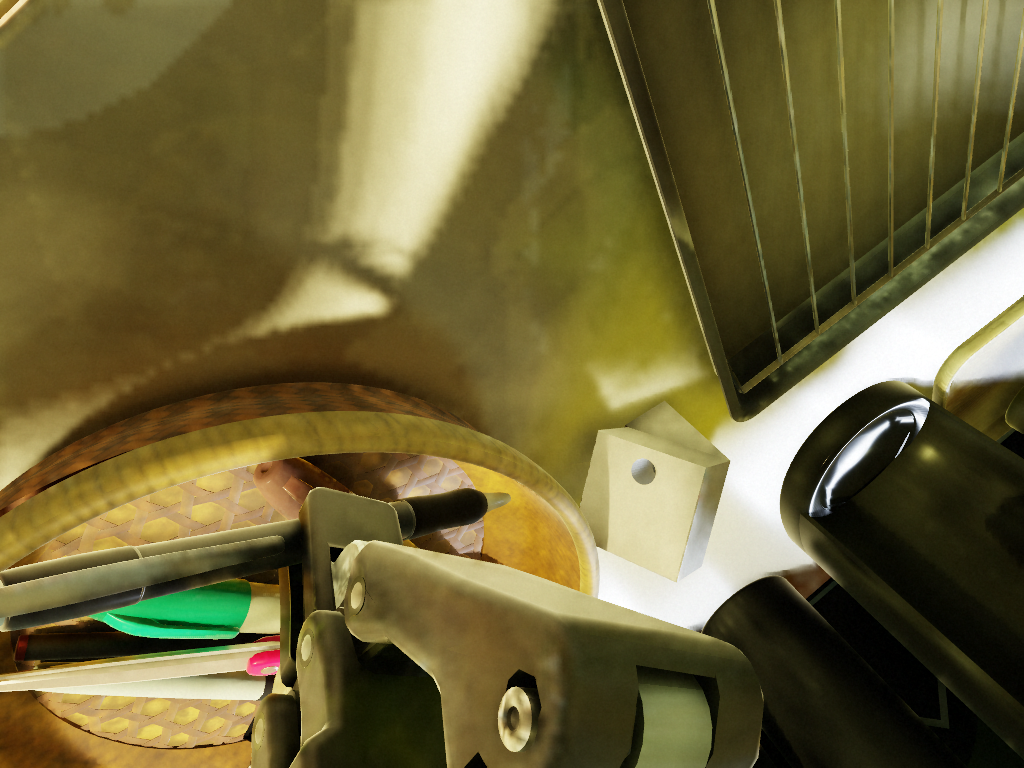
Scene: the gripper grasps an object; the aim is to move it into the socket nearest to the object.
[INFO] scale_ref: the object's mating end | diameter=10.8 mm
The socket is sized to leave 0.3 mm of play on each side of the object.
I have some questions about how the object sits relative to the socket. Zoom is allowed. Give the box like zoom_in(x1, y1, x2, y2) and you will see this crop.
zoom_in(370, 260, 730, 620)
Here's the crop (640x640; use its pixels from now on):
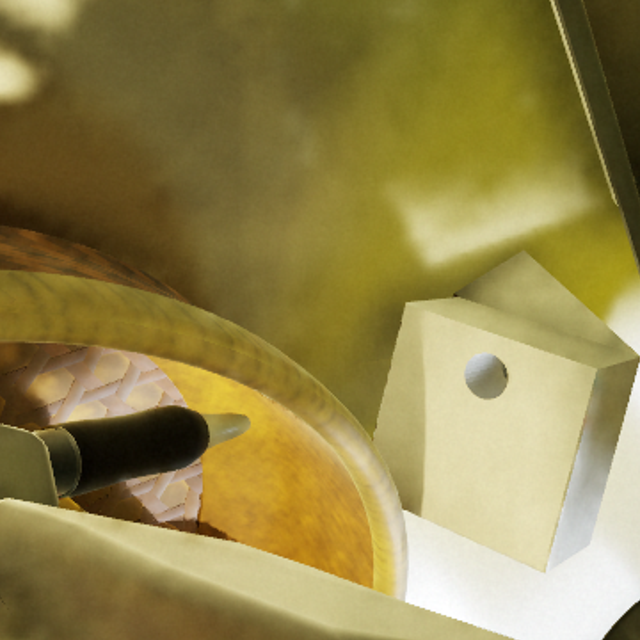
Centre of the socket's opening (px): (486,376)
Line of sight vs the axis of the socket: 24.4 degrees
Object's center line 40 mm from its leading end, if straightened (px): (94,457)
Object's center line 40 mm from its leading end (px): (92,453)
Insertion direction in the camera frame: [0.57, 0.01, 0.82]
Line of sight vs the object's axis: 36.6 degrees
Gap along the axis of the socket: 93.0 mm

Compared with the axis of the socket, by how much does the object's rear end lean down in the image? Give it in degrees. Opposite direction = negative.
-0.8

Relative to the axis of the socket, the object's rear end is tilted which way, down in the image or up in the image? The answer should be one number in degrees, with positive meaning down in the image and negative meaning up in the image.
-0.8
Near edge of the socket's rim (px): (507,371)
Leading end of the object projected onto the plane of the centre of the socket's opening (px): (462,373)
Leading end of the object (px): (245,422)

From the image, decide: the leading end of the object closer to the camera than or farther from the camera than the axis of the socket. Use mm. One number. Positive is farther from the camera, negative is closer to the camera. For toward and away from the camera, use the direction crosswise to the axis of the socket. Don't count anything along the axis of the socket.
6.0

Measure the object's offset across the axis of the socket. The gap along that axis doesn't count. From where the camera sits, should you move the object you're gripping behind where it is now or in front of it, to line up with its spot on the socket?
In front
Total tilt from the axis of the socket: 0.9 degrees
